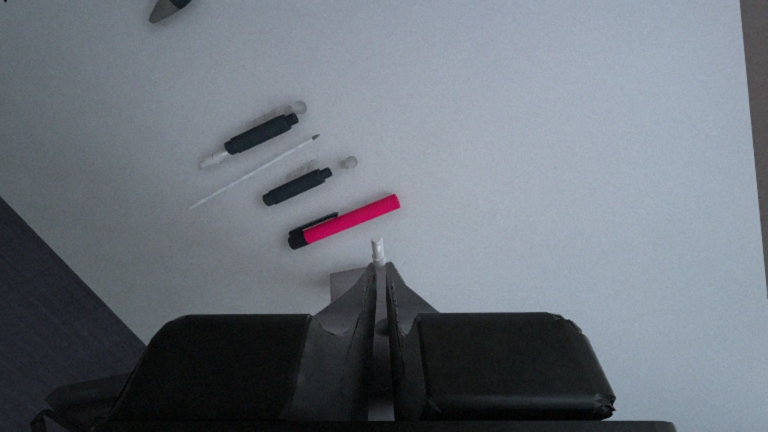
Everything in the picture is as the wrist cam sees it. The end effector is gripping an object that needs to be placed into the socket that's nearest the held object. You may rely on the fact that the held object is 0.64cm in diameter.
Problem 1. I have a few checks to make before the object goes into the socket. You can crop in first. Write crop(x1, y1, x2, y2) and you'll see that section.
crop(310, 200, 470, 360)
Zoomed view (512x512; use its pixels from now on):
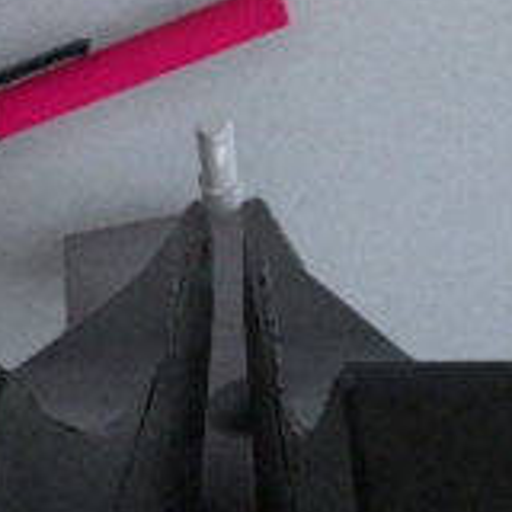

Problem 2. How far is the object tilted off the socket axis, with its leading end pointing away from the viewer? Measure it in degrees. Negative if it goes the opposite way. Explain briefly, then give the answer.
If it were straight, the object would be seen about 61° from end-on
It's seen about 35° from end-on
Its rear end leans 61 - 35 = 26° toward the viewer, so its leading end points away from the viewer
Final answer: 26

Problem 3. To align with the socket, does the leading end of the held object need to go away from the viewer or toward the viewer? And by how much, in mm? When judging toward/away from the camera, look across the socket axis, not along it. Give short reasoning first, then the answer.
Leading end at [224, 216], socket at [248, 405]
Gap along the axis ≈ 29.6 mm
Pushed straight in, it lands at [245, 372]
Its miss has a component of 33.7 px away from the viewer
Scale that way ≈ 4.16 px/mm
Offset = 33.7 / 4.16 = 8.1 mm
Final answer: toward, 8.1 mm
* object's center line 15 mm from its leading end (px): [217, 156]
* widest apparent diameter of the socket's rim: 74 px
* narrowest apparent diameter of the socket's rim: 50 px
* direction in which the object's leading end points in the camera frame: [0.06, 0.70, 0.71]
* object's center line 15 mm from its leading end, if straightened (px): [212, 128]
